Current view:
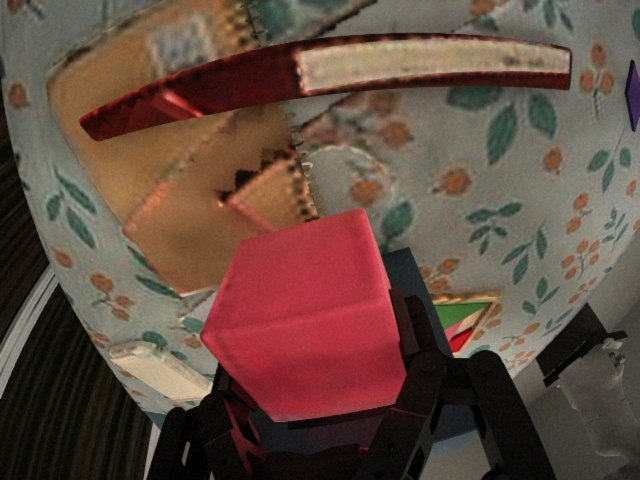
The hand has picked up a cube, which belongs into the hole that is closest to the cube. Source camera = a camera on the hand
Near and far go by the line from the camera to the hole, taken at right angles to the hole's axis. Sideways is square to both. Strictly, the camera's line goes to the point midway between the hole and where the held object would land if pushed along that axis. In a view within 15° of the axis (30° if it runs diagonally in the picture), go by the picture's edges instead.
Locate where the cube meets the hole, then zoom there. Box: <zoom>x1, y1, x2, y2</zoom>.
<zoom>180, 150, 510, 480</zoom>
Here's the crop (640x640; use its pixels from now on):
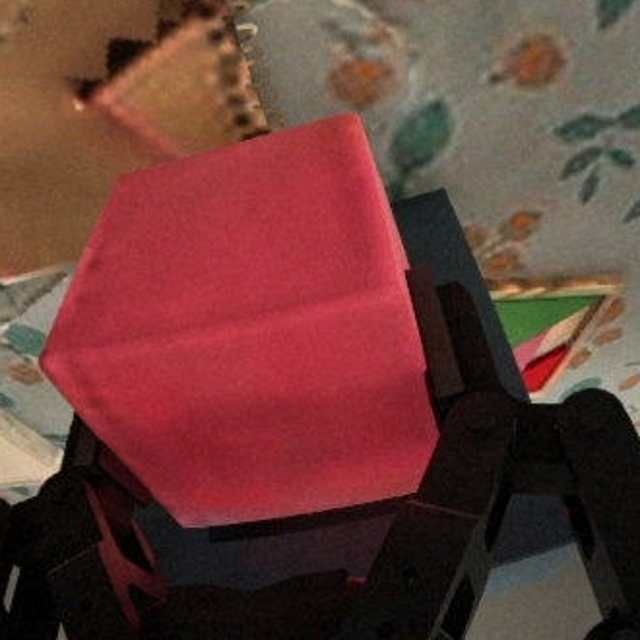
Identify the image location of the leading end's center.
(313, 404)
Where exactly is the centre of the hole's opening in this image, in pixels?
(311, 427)
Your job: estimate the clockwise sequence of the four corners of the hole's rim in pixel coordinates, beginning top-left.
(206, 362), (397, 317), (444, 500), (209, 543)
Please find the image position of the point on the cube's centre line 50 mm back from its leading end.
(255, 276)
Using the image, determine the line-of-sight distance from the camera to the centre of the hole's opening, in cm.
20.7 cm
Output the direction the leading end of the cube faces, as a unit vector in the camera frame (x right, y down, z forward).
[0.31, 0.83, 0.47]
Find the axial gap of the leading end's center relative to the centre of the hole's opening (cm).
3.05 cm
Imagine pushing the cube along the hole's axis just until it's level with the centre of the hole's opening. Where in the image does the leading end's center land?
(335, 445)
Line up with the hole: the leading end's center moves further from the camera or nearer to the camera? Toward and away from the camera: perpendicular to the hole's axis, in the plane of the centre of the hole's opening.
Further
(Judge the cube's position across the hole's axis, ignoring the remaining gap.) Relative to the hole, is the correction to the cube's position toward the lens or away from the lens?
Away from the lens
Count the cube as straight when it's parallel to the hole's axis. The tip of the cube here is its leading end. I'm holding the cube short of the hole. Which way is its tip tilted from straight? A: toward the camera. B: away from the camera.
A
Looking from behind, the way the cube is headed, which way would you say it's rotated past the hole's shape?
Clockwise.
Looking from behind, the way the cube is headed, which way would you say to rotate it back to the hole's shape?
Counterclockwise.
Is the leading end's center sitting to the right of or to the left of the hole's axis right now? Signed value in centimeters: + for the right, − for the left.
0.40
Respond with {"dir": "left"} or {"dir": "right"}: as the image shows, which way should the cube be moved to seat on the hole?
{"dir": "left"}
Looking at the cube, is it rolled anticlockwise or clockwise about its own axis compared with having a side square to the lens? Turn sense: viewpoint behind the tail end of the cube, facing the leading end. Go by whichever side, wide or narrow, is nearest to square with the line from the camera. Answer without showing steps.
Clockwise
